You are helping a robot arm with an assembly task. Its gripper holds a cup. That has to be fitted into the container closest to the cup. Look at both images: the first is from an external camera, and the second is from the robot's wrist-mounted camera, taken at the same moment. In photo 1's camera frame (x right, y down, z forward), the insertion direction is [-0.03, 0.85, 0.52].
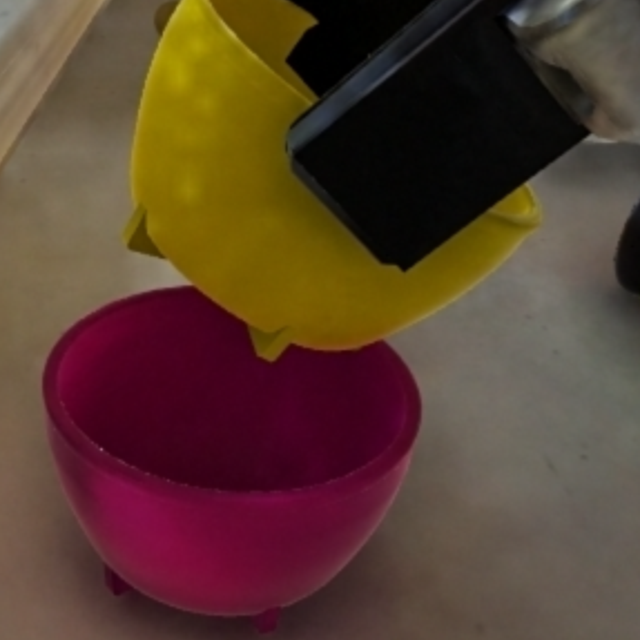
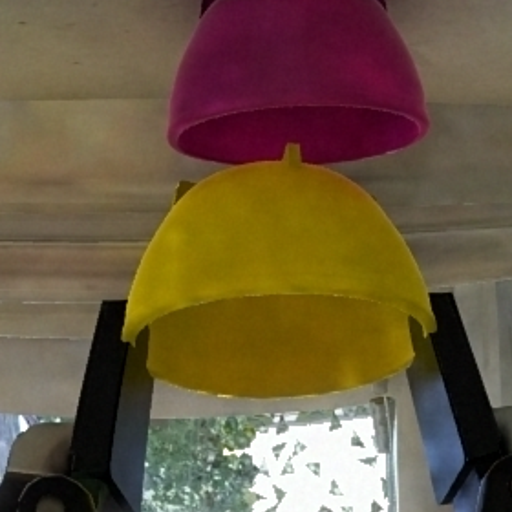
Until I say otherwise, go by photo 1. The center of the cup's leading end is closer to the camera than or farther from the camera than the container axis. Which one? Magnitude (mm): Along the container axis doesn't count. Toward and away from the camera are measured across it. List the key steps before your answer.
Photo 1: leading end at (236, 274), container at (230, 376)
Photo 2: leading end at (274, 209), container at (298, 142)
Let g be the gap along the axis, d the offset away from photo 1's camera, and s the offset to the right in photo 1
s ≈ -0.6 mm
In photo 1 it looks 15.7 mm out along the axis: 0.82 g + 0.57 d = 15.7
In photo 2 it looks -6.1 mm across the axis (right is positive): -0.99 d + 0.16 s = -6.1
Solving: g = 14.9 mm, d = 6.1 mm
Final answer: Farther, 6.1 mm
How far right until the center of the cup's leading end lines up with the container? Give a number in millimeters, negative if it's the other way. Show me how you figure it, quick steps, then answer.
Leading end at (236, 274), container at (230, 376)
Gap along the axis ≈ 14.9 mm
Pushed straight in, it lands at (228, 354)
Its miss has a component of 3.8 px left
Scale that way ≈ 6.32 px/mm
Offset = 3.8 / 6.32 = 0.6 mm
Final answer: +0.6
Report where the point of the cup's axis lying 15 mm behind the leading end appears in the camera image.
(291, 198)
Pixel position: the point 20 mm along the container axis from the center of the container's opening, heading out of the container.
(241, 264)
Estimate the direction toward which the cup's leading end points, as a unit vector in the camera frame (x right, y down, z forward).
[-0.50, 0.74, 0.45]
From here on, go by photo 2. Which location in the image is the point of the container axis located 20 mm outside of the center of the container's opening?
(303, 231)
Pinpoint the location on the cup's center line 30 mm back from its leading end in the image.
(279, 336)
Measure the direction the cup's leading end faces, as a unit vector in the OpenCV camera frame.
[-0.08, -0.76, 0.64]
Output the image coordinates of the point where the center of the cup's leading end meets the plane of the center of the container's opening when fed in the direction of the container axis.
(271, 143)
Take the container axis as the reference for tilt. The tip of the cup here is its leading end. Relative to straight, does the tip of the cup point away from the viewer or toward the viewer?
away
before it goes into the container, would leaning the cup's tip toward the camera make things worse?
no
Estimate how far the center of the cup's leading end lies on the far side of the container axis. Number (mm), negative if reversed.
-0.3
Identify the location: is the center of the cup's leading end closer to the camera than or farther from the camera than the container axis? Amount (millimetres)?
Closer, 0.3 mm
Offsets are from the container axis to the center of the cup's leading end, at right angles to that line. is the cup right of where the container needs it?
no
